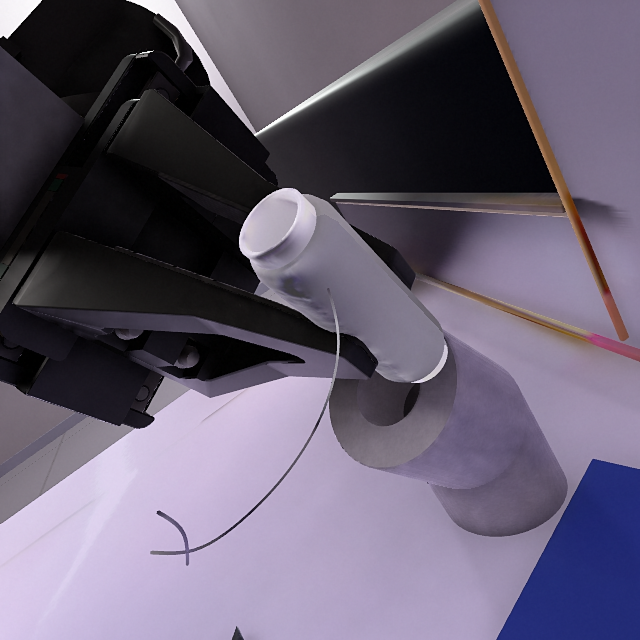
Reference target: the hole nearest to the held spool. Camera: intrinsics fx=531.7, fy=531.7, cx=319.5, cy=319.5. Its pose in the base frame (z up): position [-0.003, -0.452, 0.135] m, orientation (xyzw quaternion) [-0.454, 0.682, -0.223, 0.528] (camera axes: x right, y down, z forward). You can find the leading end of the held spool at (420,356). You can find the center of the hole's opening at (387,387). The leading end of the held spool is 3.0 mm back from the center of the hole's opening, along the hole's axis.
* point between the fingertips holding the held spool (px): (382,313)
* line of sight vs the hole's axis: 39.3°
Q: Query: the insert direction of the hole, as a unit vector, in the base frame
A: [0.46, -0.29, -0.84]
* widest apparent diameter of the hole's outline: 77 px
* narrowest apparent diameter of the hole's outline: 60 px
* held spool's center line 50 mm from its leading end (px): (298,245)
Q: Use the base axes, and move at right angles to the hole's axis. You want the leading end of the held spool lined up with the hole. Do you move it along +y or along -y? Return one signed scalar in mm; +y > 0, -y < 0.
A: +13
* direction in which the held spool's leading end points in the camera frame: [0.57, 0.45, 0.69]
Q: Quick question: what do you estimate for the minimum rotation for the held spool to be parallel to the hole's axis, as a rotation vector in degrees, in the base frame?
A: [-8, -2, -3]
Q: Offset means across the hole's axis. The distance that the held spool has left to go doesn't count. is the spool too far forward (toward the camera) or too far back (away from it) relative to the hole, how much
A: too far forward, 8 mm
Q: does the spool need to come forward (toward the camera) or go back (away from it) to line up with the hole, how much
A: back, 8 mm
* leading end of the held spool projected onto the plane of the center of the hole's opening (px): (427,359)
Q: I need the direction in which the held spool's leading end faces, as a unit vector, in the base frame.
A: [0.44, -0.15, -0.88]
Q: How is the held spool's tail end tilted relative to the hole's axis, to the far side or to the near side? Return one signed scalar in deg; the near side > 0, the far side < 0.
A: +2.9
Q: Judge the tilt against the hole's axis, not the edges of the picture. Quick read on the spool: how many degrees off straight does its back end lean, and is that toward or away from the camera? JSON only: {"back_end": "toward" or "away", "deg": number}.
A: {"back_end": "toward", "deg": 2.9}
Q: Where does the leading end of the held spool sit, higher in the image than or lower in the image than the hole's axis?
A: higher
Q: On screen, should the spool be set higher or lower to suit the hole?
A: lower
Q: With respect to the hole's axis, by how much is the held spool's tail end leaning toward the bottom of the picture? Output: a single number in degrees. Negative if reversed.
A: -8.0
